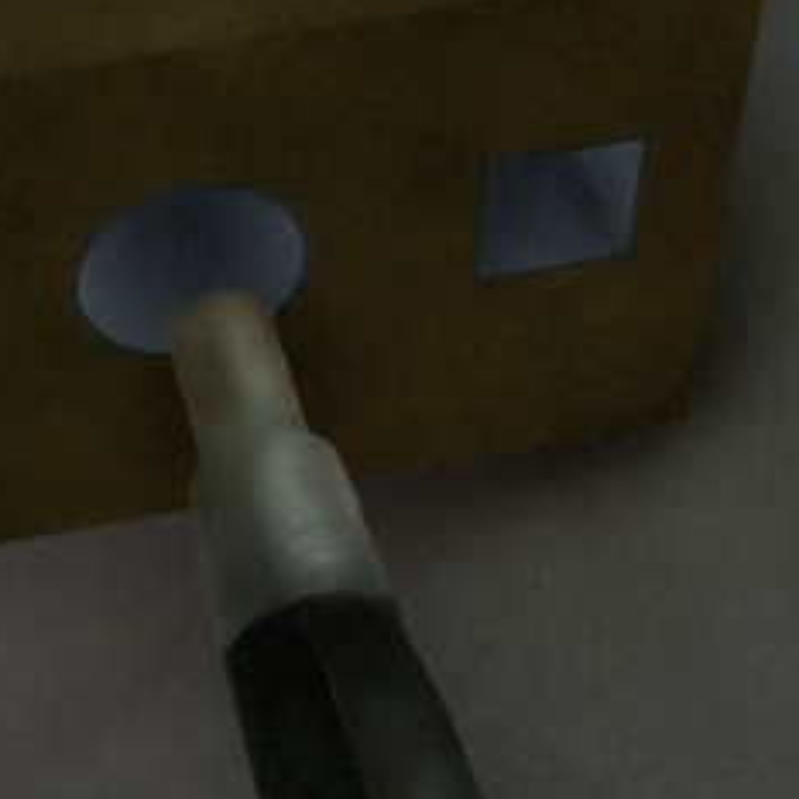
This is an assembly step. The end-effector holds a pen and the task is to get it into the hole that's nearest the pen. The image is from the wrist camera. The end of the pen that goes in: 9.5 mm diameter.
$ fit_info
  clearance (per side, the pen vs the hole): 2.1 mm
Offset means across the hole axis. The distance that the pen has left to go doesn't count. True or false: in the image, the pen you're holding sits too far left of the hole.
False
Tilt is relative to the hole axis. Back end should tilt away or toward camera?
toward
